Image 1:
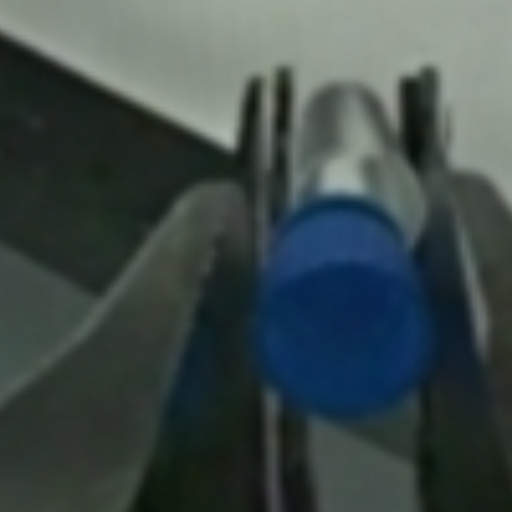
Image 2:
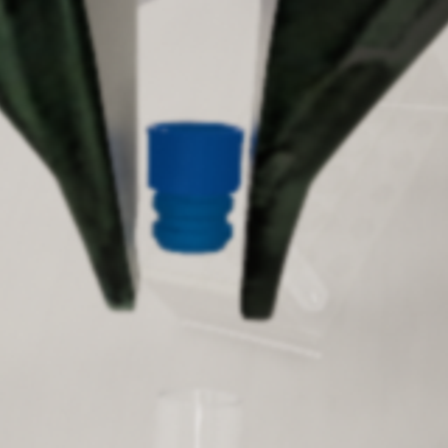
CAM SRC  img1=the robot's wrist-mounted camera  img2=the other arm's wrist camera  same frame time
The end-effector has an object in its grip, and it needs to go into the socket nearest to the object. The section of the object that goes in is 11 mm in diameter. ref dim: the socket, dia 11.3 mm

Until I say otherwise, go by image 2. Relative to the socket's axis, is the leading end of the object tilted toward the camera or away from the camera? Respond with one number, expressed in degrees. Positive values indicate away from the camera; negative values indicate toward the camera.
14
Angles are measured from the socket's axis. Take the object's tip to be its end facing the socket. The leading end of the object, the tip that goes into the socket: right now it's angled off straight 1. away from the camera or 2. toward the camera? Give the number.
1
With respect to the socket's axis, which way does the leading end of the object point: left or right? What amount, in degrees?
Right, 1°
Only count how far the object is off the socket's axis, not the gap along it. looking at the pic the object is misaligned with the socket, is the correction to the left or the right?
to the right
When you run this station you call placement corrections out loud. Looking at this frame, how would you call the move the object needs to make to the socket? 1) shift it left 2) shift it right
2
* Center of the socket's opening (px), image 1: (357, 209)
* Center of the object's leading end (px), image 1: (338, 247)
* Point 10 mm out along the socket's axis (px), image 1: (360, 227)
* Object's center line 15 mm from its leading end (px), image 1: (343, 332)
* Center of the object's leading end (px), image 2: (191, 245)
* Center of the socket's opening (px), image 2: (199, 397)
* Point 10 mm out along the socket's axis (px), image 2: (202, 327)
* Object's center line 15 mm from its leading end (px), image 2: (195, 139)
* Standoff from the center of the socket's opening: 21.3 mm
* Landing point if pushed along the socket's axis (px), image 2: (184, 395)
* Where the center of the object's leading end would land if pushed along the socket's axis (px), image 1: (335, 206)
